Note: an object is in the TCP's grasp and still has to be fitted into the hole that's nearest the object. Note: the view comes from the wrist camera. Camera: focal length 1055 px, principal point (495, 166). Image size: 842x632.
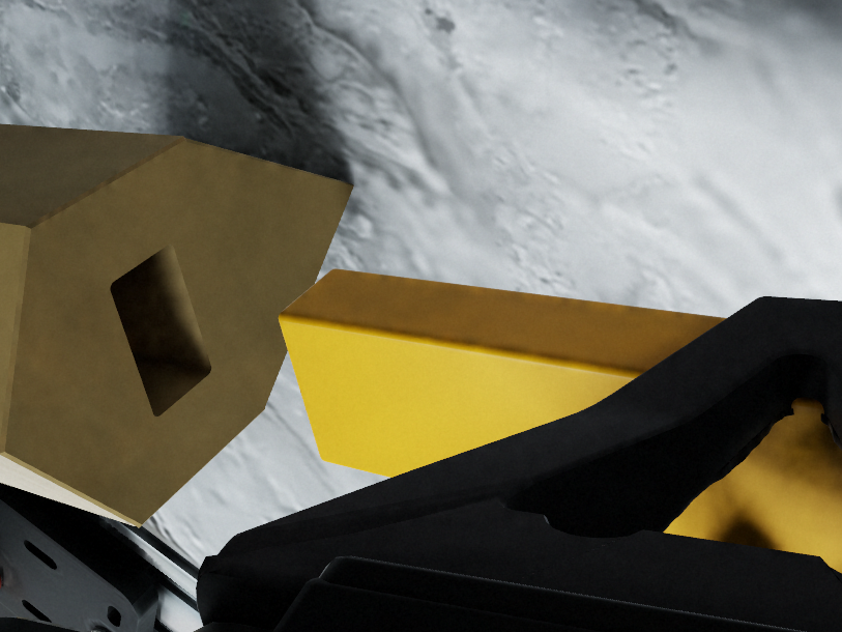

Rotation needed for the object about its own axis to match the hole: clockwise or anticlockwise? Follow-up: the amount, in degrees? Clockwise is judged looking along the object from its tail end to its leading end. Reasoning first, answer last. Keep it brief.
Across its leading end, its midline runs from (303, 288) to (345, 434)
Matched to the hole, that would run from (303, 288) to (345, 434)
So it's rolled about 0°
=> 0°
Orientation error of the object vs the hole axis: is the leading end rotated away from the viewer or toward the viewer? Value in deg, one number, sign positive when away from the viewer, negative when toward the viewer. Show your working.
If it were straight, the object would be seen about 53° from end-on
It's seen about 52° from end-on
Its tail end leans 53 - 52 = 1° toward the viewer, so its leading end points away from the viewer
=> 1
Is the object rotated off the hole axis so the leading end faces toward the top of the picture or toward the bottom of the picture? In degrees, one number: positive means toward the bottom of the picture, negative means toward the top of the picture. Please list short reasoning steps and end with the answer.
Leading end at (325, 364)
50 mm back along its center line: (615, 417)
If it were straight, that would be at (618, 421)
The difference has a component of 3.1 px toward the top of the picture
At about 7.62 px/mm, that's 3.1 / 7.62 = 0.4 mm
Its tail end leans asin(0.4 / 50) = 0° that way
=> 0
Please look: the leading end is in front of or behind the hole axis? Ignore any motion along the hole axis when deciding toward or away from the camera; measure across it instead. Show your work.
Leading end at (325, 364), hole at (163, 330)
Gap along the axis ≈ 44.6 mm
Pushed straight in, it lands at (127, 325)
Its miss has a component of 36.1 px toward the viewer
Scale that way ≈ 4.12 px/mm
Offset = 36.1 / 4.12 = 8.8 mm
=> In front
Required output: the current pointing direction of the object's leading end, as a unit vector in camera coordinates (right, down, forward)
[-0.86, -0.05, 0.51]
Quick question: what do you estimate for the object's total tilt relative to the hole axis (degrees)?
2
